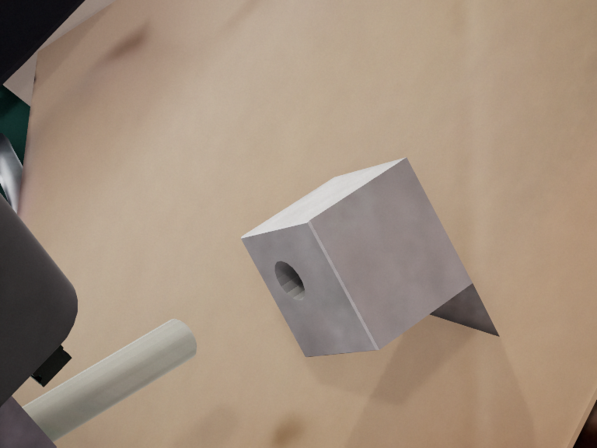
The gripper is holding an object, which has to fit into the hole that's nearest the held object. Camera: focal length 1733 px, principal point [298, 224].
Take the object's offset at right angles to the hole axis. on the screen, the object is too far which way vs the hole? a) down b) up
b
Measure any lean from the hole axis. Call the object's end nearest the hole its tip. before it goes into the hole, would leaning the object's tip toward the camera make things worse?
no
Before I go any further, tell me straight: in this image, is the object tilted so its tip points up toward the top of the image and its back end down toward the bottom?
No
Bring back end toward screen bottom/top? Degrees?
Toward screen bottom, 2.5°
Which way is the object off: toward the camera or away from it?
Away from the camera, 2.2 mm.
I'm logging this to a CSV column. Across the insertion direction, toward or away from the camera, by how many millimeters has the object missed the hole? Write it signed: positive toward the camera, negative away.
-2.2
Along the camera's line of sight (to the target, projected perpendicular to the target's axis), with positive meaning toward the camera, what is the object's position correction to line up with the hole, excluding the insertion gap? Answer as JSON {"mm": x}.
{"mm": 2.2}
